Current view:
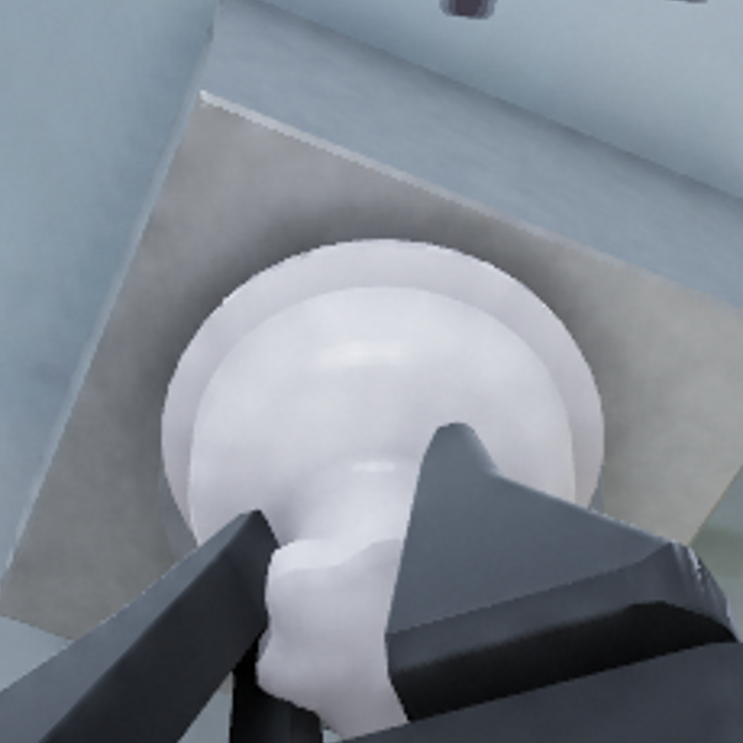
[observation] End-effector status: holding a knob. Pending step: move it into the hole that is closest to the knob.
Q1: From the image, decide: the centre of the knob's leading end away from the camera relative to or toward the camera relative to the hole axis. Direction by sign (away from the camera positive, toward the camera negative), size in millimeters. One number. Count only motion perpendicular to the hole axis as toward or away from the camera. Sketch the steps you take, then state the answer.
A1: Leading end at (379, 436), hole at (379, 501)
Gap along the axis ≈ 5.2 mm
Pushed straight in, it lands at (379, 414)
Its miss has a component of 87.0 px toward the camera
Scale that way ≈ 6.64 px/mm
Offset = 87.0 / 6.64 = 13.1 mm
Answer: -13.1
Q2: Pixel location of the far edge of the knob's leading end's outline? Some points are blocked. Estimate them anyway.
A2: (380, 610)
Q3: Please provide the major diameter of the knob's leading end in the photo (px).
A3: 431 px
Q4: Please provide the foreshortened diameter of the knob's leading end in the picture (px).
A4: 371 px
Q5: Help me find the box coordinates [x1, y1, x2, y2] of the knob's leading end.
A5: [167, 239, 598, 610]
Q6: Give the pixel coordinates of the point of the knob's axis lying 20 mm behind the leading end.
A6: (379, 526)
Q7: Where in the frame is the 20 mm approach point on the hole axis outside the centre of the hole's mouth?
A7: (379, 596)
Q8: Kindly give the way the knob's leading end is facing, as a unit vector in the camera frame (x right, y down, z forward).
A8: [0.08, -0.52, 0.85]
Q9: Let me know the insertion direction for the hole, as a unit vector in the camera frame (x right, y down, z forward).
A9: [0.08, -0.54, 0.84]
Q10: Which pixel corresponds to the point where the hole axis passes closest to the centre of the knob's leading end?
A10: (379, 525)
